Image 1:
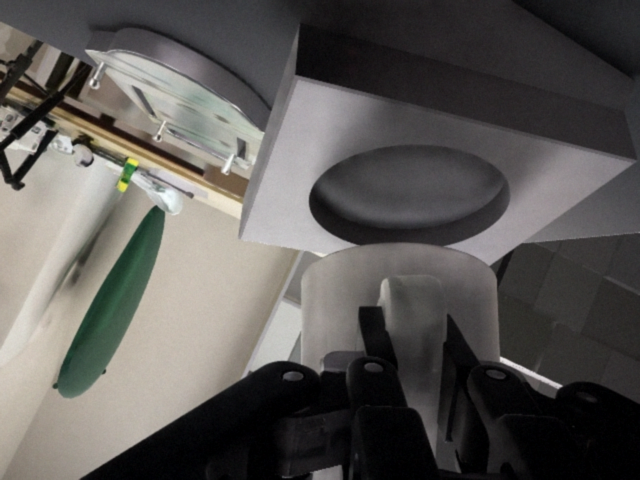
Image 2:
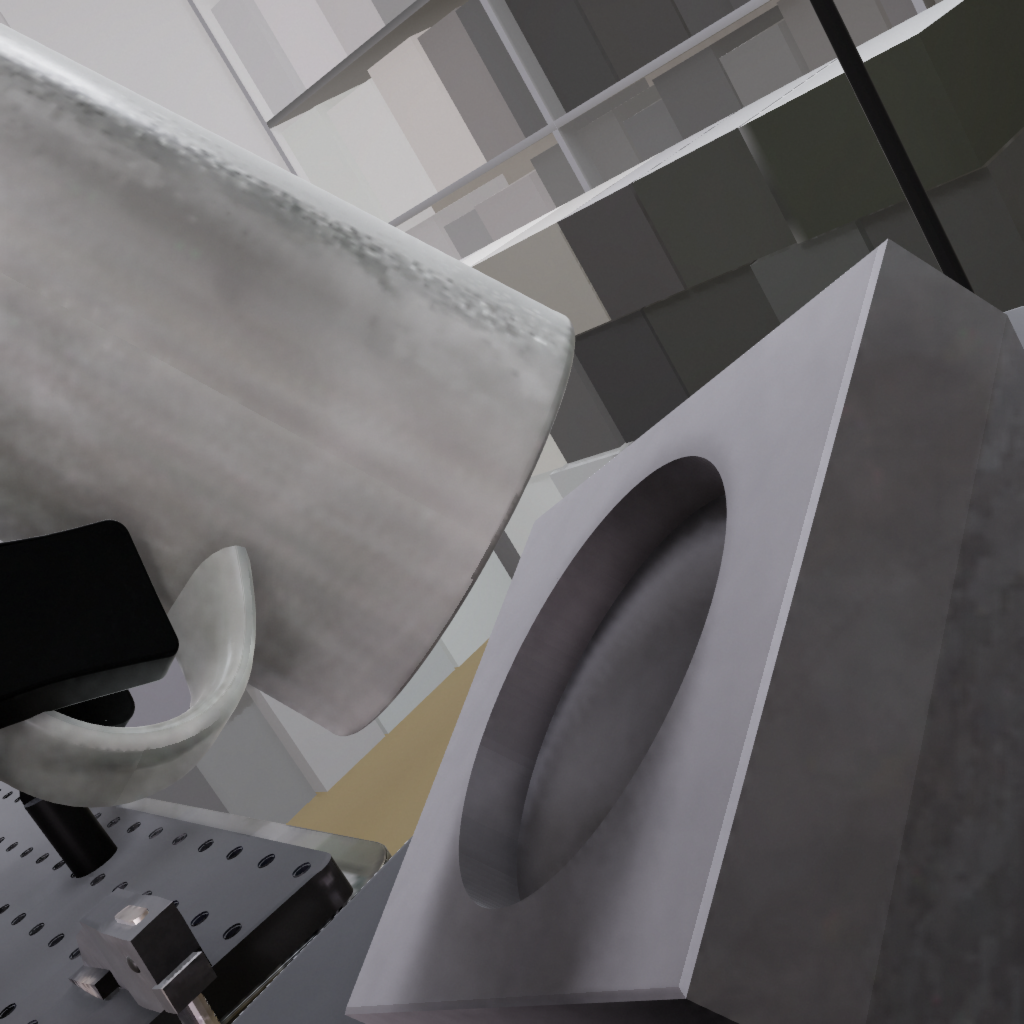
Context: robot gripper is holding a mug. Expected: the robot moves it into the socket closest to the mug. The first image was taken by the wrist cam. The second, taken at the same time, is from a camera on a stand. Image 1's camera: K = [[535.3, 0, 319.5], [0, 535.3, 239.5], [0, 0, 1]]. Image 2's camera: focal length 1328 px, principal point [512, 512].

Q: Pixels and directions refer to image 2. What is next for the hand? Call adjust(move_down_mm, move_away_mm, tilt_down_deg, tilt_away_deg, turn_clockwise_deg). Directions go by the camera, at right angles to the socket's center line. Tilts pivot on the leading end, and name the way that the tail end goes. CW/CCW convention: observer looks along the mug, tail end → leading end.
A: adjust(12.5, -6.7, 1, 0, 0)
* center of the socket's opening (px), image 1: [406, 206]
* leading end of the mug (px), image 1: [396, 284]
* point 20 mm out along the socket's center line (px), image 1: [407, 246]
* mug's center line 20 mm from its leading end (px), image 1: [397, 327]
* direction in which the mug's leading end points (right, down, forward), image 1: [0.05, -0.89, 0.45]
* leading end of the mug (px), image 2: [453, 525]
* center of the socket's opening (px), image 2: [582, 672]
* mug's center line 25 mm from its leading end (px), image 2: [329, 457]
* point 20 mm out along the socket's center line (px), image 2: [485, 622]
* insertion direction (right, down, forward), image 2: [0.86, 0.47, 0.22]
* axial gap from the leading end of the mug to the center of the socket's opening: 32.1 mm
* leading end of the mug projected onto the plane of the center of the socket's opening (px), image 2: [603, 605]
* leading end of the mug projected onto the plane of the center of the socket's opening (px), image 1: [395, 221]
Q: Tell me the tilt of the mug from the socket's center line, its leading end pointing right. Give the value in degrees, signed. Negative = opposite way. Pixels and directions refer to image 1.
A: 0.2
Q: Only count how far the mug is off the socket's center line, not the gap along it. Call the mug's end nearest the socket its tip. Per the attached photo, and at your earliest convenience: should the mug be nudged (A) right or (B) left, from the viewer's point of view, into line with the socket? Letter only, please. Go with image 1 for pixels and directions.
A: A
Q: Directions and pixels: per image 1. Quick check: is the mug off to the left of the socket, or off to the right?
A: It's off to the left.
